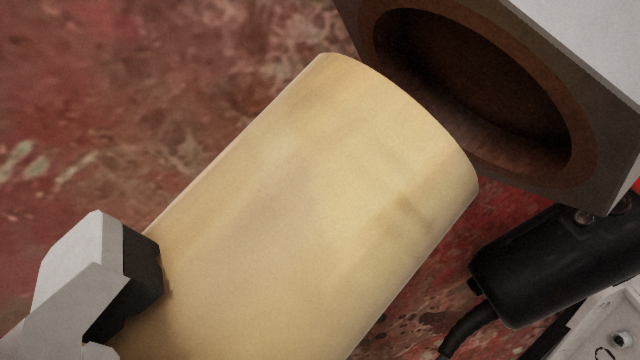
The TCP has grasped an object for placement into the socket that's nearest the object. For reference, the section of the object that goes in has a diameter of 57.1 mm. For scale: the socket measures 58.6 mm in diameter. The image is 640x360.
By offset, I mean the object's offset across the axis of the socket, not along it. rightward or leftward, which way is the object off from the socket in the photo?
leftward

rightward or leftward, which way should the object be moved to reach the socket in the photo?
rightward

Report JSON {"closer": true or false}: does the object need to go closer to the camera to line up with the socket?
{"closer": true}

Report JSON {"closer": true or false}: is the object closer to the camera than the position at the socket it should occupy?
{"closer": false}
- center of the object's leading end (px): (394, 127)
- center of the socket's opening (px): (460, 99)
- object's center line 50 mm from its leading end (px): (271, 264)
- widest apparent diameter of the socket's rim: 237 px
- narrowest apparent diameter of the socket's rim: 102 px
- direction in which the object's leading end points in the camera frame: [0.67, -0.74, 0.06]
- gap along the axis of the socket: 14.5 mm
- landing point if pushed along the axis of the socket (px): (428, 88)
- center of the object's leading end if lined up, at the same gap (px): (423, 141)
